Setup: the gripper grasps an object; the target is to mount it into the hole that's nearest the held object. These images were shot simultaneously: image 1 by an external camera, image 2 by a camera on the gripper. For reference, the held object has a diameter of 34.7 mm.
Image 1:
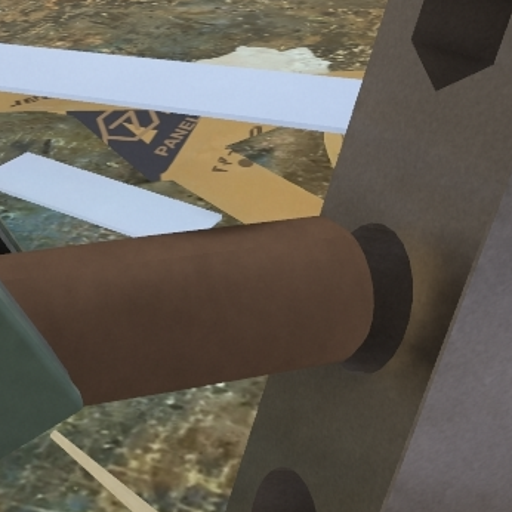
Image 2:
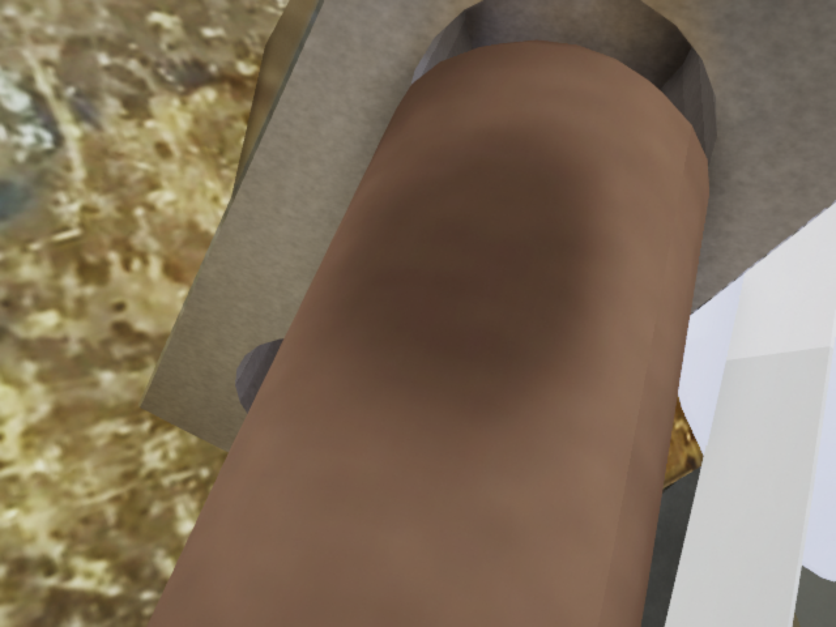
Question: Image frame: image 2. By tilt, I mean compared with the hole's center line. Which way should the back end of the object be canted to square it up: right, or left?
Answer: It should be canted right.
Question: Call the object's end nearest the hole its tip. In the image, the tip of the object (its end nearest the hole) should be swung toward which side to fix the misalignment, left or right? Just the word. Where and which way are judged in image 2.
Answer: left
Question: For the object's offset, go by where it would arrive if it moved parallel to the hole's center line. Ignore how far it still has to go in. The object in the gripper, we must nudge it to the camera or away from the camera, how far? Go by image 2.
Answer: Away from the camera, 2 mm.
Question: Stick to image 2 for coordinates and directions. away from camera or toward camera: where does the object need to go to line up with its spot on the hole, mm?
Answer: away from camera, 2 mm
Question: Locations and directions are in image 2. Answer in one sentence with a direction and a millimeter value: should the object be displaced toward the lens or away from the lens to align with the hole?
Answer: It should be displaced 2 mm away from the lens.
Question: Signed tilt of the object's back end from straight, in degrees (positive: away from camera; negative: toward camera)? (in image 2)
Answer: +14.0°
